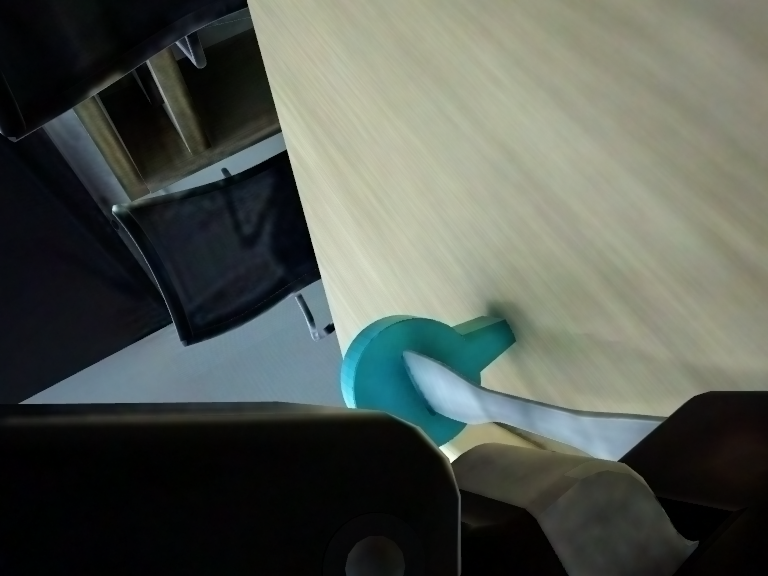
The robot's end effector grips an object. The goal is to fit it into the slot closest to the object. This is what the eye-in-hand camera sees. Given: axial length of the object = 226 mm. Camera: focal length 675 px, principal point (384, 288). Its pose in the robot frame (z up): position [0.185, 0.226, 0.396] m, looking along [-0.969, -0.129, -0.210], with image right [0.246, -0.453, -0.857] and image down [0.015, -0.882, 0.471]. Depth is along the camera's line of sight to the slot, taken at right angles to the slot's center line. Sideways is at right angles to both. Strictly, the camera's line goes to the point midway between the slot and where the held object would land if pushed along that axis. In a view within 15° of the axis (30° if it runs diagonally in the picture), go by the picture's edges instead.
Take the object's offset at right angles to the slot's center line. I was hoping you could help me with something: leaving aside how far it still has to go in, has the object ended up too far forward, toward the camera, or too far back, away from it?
forward
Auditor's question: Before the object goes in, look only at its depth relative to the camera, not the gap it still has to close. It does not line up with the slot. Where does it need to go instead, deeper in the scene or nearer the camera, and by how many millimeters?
Deeper in the scene, 3 mm
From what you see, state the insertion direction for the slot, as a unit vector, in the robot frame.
[-1.00, 0.00, 0.00]
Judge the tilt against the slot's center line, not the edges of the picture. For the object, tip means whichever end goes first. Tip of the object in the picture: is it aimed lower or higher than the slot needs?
lower
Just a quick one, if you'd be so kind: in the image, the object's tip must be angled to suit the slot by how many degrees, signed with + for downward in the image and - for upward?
-3°
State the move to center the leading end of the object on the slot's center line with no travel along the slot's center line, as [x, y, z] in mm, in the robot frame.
[0.0, -3.6, -0.6]
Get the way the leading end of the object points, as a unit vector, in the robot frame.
[-1.00, -0.04, 0.04]
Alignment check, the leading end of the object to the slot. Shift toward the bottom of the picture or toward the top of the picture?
Down
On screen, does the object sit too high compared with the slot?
Yes
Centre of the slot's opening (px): (418, 385)
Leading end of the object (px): (415, 378)
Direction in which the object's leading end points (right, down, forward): [-0.27, 0.04, 0.96]
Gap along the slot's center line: 3 mm
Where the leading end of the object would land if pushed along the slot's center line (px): (412, 376)
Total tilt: 3°
